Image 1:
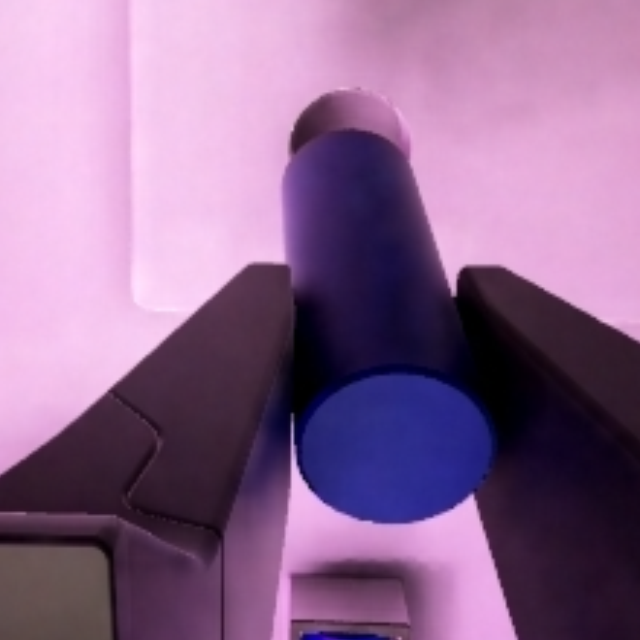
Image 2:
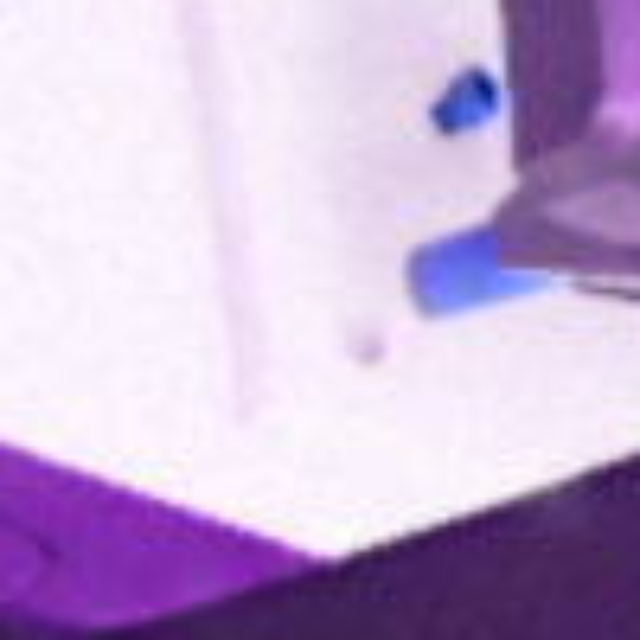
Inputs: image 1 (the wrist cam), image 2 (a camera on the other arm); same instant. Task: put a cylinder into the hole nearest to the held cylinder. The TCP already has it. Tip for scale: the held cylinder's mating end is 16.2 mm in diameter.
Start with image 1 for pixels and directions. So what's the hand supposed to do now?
Tilt the cylinder's back end 14° up in the image, pivoting on its leading end. Move the cylinder 1.6 mm right and 1.1 mm up in the image. Then push it straight in.

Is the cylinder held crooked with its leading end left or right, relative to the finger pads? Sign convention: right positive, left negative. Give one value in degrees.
0
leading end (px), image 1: [347, 189]
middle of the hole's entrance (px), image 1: [350, 148]
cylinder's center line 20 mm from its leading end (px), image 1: [360, 272]
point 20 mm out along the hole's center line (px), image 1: [360, 176]
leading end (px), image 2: [427, 282]
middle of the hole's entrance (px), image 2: [360, 325]
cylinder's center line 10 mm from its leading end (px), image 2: [460, 272]
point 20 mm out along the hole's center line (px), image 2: [423, 284]
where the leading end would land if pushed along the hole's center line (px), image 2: [356, 329]
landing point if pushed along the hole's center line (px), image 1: [338, 156]

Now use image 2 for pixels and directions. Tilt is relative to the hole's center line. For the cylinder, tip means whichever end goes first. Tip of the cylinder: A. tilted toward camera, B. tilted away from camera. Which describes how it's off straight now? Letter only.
B

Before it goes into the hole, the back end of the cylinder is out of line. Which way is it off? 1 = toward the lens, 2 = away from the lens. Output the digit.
1
